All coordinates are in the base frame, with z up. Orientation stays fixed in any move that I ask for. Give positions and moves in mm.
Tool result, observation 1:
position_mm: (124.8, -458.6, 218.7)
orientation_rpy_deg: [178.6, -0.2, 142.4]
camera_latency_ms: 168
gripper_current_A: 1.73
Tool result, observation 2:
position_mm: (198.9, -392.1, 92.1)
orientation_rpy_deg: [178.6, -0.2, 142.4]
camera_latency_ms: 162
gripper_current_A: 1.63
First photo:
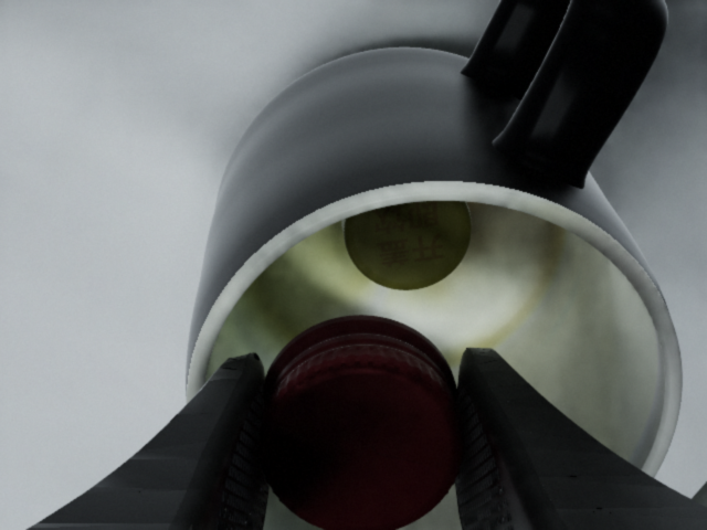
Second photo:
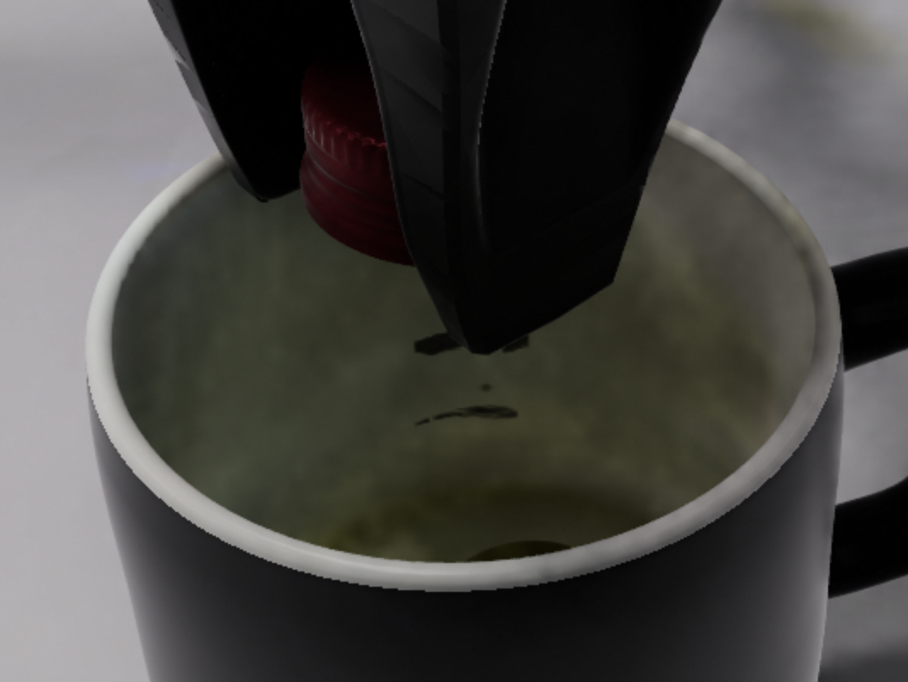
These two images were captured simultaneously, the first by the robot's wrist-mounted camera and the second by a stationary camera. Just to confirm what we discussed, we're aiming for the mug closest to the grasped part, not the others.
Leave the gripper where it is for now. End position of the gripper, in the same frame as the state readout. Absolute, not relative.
(198.9, -392.1, 92.1)
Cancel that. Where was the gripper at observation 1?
(124.8, -458.6, 218.7)
